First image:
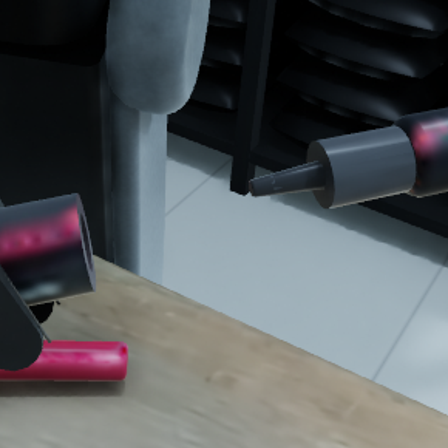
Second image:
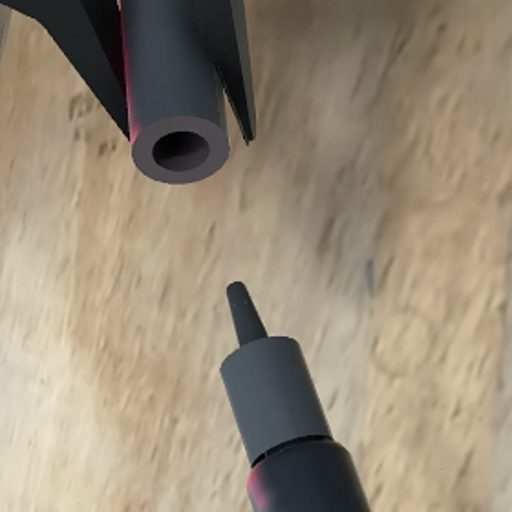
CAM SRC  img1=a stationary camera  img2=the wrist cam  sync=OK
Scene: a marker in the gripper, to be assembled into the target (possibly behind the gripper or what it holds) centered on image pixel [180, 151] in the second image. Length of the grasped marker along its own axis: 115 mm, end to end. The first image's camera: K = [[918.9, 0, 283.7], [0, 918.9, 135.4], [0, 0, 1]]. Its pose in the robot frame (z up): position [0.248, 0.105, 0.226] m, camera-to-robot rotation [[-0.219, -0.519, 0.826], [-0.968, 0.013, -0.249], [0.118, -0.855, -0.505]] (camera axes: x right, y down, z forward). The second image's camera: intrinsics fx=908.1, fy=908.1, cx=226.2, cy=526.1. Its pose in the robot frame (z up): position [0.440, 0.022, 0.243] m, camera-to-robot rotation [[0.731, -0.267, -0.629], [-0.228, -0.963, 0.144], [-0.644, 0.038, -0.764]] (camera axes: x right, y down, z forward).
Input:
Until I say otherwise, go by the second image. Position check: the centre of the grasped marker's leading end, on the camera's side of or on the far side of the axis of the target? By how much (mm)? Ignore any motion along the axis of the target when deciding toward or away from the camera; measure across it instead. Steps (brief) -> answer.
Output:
The second image: leading end at (234, 286), target at (180, 151)
The first image: leading end at (250, 188), target at (86, 242)
Let g be the gap along the axis, d the offset away from the second image's camera, and s the offset to the right in the second image
s ≈ 5.9 mm
In the second image it looks 18.3 mm out along the axis: 0.77 g + 0.64 d - 0.02 s = 18.3
In the first image it looks -3.3 mm across the axis (down is positive): 1.0 d + 0.05 s = -3.3
Solving: g = 26.9 mm, d = -3.6 mm
=> 3.6 mm to the camera's side

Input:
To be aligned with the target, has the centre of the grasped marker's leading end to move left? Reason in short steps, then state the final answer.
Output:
Leading end at (234, 286), target at (180, 151)
Gap along the axis ≈ 26.8 mm
Pushed straight in, it lands at (217, 131)
Its miss has a component of 38.4 px right
Scale that way ≈ 6.52 px/mm
Offset = 38.4 / 6.52 = 5.9 mm
=> Yes

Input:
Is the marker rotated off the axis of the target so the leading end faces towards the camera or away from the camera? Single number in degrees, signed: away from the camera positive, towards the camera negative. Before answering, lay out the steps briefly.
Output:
If it were straight, the marker would be seen about 58° from end-on
It's seen about 58° from end-on
Its tail end leans 58 - 58 = 0°
=> 0
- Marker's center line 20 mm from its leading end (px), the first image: (360, 166)
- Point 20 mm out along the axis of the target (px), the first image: (215, 216)
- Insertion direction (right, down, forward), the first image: [-0.97, 0.18, -0.14]
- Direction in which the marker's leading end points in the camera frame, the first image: [-0.93, 0.17, -0.33]
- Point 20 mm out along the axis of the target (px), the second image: (191, 263)
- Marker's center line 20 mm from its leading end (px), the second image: (276, 407)
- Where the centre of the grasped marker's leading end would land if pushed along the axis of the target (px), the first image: (86, 221)
